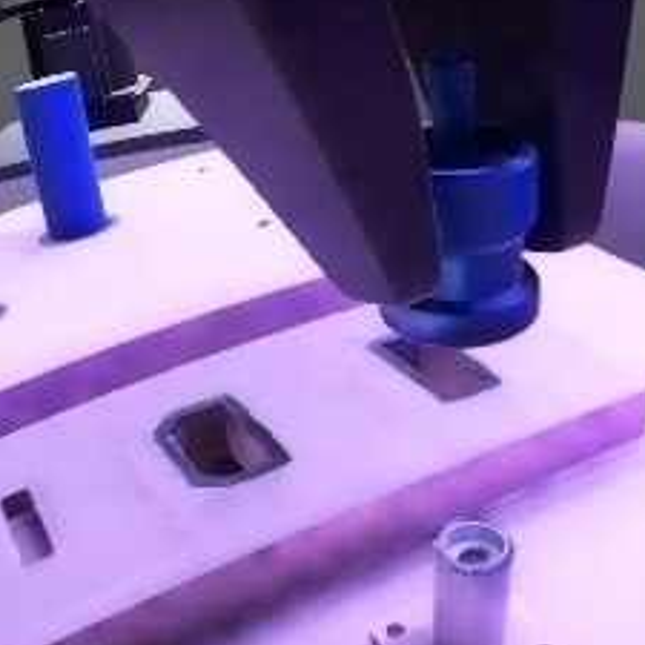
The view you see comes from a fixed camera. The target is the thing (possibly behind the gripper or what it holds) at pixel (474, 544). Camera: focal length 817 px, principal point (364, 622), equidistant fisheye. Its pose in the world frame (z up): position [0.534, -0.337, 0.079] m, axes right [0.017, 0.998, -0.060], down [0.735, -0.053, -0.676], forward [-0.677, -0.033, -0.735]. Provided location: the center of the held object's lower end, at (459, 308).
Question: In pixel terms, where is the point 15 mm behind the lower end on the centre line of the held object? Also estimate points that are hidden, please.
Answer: (453, 145)

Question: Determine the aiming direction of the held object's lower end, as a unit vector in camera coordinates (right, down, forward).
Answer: [0.10, 0.61, 0.79]

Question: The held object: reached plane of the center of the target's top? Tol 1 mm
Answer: no

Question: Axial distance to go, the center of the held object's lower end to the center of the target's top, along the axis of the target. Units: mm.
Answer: 24.8 mm

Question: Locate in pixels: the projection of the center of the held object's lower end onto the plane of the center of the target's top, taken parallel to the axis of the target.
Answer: (456, 526)

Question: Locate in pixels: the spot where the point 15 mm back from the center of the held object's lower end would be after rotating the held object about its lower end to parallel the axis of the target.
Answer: (458, 140)

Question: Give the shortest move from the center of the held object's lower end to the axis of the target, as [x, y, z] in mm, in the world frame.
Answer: [2.9, 1.5, 0.0]

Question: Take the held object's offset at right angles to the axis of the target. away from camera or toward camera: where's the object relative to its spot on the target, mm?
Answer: away from camera, 2.7 mm

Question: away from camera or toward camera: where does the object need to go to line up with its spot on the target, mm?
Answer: toward camera, 2.7 mm

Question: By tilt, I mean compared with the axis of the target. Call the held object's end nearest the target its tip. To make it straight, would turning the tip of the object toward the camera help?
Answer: Yes

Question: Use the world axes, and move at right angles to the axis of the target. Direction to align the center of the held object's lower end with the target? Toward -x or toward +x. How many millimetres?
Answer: 2.9 mm +x

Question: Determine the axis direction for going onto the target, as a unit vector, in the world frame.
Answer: [0.00, 0.00, -1.00]

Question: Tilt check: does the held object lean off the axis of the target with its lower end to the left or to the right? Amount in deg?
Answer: 1° right

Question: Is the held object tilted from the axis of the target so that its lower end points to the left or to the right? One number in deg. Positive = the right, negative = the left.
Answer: 1
